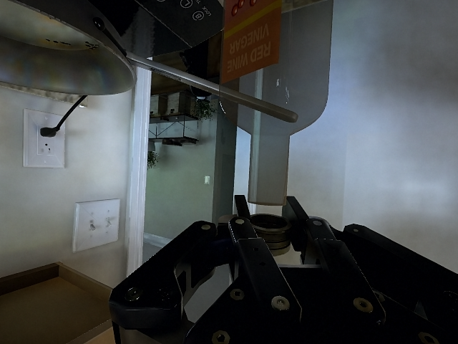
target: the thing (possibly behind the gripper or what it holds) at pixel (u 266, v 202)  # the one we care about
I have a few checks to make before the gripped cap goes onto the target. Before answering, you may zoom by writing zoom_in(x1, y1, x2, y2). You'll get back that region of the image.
zoom_in(220, 170, 320, 270)
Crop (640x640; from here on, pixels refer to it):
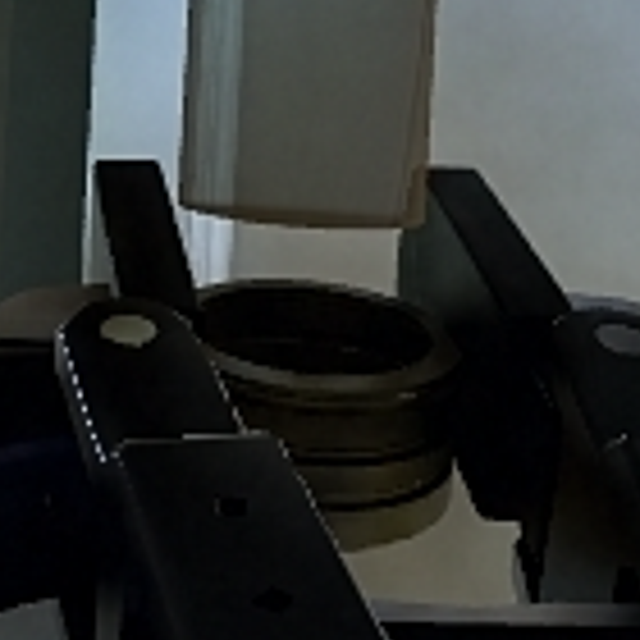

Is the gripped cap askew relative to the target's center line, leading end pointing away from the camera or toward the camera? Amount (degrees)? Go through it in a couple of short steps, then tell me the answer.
Leading end at (309,327)
10 mm back along its center line: (302,419)
If it were straight, that would be at (304,424)
The difference has a component of 4.0 px away from the camera
At about 2.61 px/mm, that's 4.0 / 2.61 = 1.5 mm
Its back end leans asin(1.5 / 10) = 9° that way, so its leading end points toward the camera
Final answer: toward, 9°

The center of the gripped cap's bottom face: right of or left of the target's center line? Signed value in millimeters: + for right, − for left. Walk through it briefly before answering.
Leading end at (309,327), target at (299,210)
Gap along the axis ≈ 12.2 mm
Pushed straight on, it lands at (315,209)
Its miss has a component of 16.1 px right
Scale that way ≈ 9.89 px/mm
Offset = 16.1 / 9.89 = 1.6 mm
Final answer: 1.6

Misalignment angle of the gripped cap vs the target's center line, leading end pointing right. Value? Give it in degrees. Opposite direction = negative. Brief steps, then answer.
Leading end at (309,327)
10 mm back along its center line: (302,419)
If it were straight, that would be at (304,424)
The difference has a component of 1.4 px left
At about 9.8 px/mm, that's 1.4 / 9.8 = 0.1 mm
Its back end leans asin(0.1 / 10) = 1° that way, so its leading end points right
Final answer: 1

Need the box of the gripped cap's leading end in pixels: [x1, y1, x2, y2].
[160, 277, 463, 389]

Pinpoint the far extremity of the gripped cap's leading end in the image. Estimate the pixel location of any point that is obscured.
(311,279)

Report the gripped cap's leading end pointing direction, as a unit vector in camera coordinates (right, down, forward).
[0.04, -0.99, -0.16]

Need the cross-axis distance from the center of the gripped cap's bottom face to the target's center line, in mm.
2.2 mm
